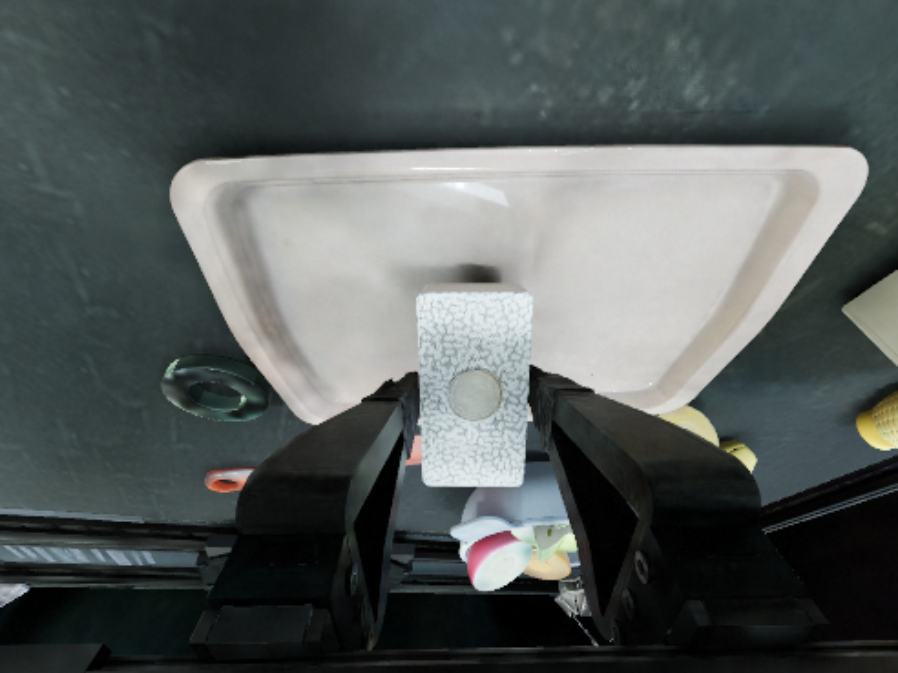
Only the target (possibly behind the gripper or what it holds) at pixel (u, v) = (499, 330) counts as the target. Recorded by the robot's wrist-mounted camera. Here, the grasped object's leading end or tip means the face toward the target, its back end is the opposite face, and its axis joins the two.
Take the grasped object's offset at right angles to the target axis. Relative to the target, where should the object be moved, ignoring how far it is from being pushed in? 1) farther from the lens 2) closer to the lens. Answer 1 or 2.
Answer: 1
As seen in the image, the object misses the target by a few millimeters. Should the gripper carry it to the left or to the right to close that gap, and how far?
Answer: To the right, 12.9 mm
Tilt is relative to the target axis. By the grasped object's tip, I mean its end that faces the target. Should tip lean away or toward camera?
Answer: toward
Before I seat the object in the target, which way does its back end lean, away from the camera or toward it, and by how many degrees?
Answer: Toward the camera, by 33 degrees.
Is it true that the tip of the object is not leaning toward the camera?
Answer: Yes
